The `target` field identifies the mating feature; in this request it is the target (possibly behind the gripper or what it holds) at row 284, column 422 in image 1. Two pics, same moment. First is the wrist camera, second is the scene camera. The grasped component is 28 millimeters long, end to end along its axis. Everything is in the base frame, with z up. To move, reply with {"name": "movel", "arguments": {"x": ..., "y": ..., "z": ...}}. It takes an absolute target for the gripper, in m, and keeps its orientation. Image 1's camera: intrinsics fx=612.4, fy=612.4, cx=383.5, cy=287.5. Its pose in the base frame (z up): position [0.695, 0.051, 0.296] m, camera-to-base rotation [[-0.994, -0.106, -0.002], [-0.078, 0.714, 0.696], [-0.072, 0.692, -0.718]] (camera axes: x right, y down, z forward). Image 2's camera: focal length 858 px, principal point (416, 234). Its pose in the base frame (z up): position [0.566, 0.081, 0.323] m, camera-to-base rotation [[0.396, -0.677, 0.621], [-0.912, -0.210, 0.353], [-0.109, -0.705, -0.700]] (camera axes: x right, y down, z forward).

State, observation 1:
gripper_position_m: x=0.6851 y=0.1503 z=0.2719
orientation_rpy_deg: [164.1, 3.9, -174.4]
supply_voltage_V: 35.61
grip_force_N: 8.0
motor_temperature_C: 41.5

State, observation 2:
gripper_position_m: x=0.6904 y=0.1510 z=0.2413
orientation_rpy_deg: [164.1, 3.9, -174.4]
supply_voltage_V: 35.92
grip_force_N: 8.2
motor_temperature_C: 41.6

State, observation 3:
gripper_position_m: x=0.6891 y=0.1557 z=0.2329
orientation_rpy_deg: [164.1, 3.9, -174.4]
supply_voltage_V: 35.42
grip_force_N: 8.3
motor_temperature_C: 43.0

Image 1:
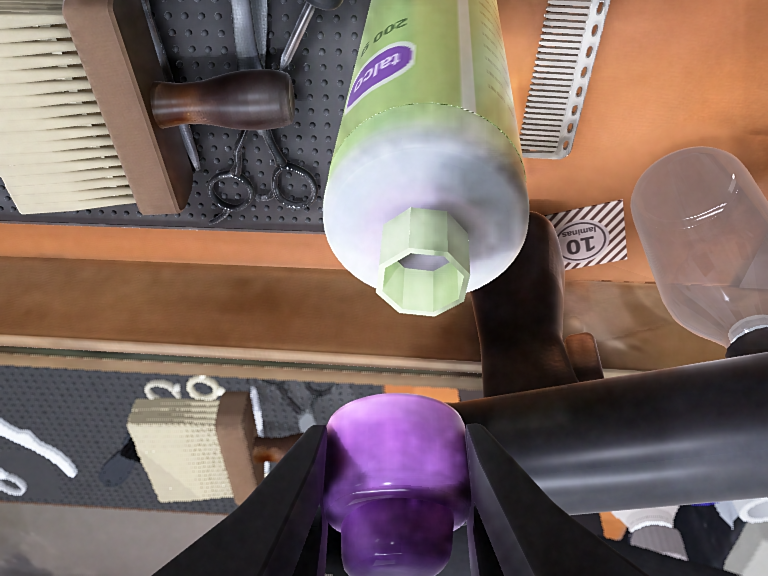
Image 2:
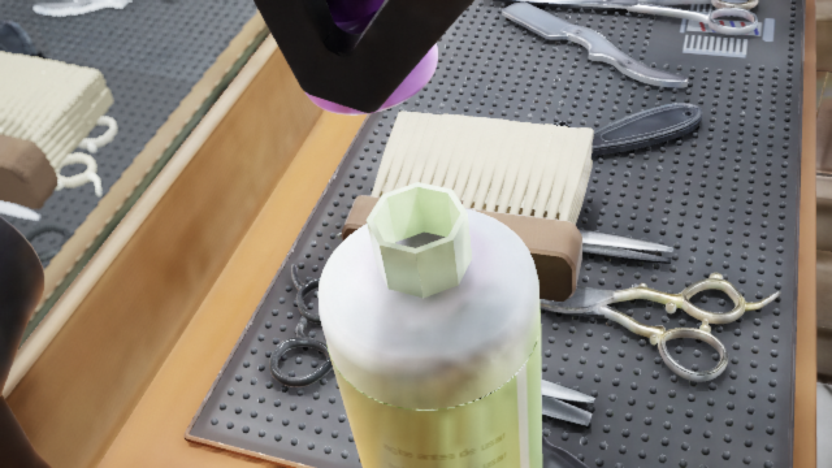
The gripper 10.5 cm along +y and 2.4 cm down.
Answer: {"name": "movel", "arguments": {"x": 0.6891, "y": 0.2607, "z": 0.2089}}

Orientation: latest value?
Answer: [164.1, 3.9, -174.4]

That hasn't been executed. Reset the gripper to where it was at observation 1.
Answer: {"name": "movel", "arguments": {"x": 0.6851, "y": 0.1503, "z": 0.2719}}
